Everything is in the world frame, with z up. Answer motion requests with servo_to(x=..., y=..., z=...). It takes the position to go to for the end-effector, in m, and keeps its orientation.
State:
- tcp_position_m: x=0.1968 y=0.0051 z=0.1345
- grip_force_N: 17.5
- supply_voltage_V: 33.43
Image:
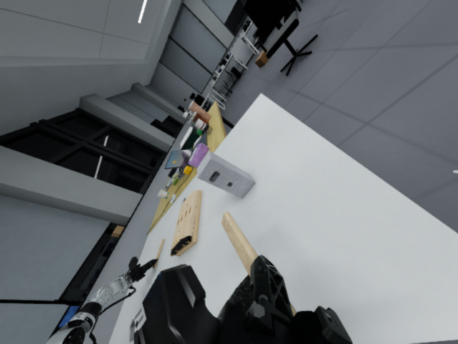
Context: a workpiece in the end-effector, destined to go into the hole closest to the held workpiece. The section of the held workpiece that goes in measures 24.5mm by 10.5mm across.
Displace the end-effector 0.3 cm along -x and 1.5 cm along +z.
servo_to(x=0.1938, y=0.0051, z=0.1495)
